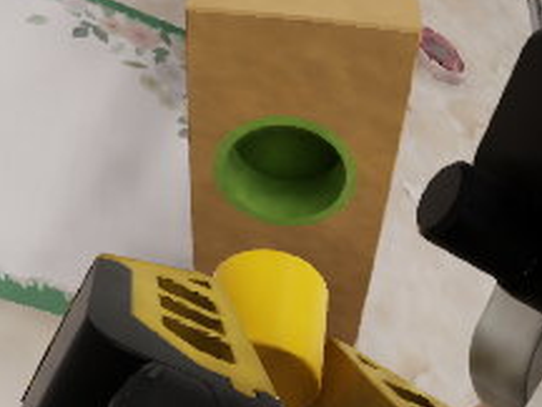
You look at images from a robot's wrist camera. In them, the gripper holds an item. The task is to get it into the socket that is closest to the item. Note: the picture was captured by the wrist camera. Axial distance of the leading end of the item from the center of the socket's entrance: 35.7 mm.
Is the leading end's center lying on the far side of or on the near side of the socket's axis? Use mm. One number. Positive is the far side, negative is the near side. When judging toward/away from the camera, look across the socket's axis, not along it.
3
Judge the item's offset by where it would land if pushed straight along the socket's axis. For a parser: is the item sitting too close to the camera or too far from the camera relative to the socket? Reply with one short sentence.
It is too far from the camera.
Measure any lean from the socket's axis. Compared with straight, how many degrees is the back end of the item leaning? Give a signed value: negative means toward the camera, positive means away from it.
-4°
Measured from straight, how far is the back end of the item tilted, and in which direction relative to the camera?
4°, toward the camera
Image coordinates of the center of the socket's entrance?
(284, 174)
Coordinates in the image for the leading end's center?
(268, 292)
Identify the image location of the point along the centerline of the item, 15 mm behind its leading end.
(261, 345)
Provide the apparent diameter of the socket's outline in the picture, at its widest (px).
123 px
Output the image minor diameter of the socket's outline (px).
93 px
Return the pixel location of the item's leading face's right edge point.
(326, 300)
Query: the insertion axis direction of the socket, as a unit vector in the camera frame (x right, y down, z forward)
[0.10, -0.68, 0.72]
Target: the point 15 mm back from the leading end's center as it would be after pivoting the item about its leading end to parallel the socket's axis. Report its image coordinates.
(261, 348)
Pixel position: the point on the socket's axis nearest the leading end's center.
(269, 283)
